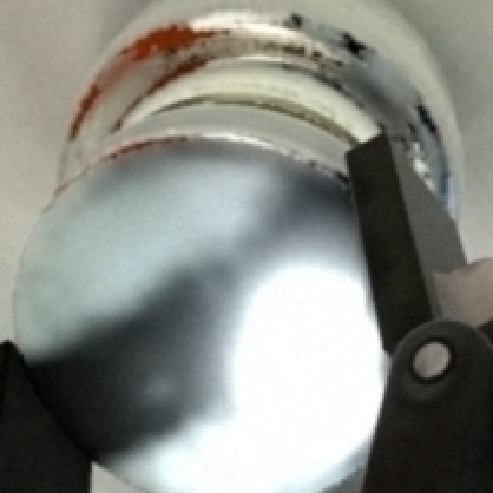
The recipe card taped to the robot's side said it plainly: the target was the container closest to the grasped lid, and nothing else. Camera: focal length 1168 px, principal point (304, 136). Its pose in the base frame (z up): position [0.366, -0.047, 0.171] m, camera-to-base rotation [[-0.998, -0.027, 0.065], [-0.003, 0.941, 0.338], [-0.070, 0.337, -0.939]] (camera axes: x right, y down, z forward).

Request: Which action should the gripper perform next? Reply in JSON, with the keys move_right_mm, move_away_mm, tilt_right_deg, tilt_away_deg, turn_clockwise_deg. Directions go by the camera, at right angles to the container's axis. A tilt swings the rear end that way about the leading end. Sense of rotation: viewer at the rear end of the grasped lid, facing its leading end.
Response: {"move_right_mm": -0.2, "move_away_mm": 2.4, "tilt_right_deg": 2, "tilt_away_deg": 0, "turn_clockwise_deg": 0}
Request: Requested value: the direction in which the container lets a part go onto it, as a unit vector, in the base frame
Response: [0.00, 0.00, -1.00]
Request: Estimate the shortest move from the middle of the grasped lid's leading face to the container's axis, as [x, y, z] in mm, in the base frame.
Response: [0.8, 2.3, 0.0]
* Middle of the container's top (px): (240, 255)
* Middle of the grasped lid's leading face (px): (231, 294)
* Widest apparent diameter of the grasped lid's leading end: 402 px
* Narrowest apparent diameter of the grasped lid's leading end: 356 px
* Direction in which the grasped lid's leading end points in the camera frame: [0.10, -0.33, 0.94]
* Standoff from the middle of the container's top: 19 mm
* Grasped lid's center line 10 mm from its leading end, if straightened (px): (222, 325)
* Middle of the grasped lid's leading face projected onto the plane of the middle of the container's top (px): (245, 243)
